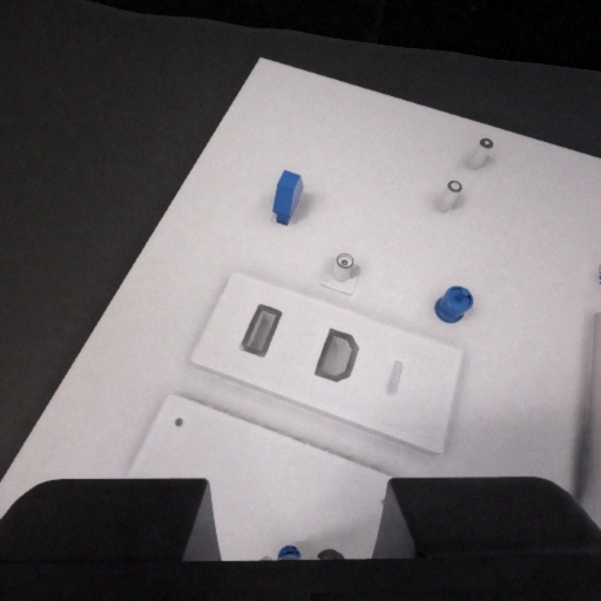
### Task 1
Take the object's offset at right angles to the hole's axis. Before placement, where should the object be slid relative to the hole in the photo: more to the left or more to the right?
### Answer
It should be slid more to the right.
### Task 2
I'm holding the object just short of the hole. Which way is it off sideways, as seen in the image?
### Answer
Left.
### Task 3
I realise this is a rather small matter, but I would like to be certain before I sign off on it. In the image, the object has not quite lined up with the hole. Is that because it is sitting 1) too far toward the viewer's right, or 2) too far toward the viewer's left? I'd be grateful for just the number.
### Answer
2
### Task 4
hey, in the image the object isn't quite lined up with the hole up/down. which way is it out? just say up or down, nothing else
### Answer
up
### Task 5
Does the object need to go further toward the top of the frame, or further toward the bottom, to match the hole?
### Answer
Further toward the bottom
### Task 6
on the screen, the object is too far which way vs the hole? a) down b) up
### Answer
b
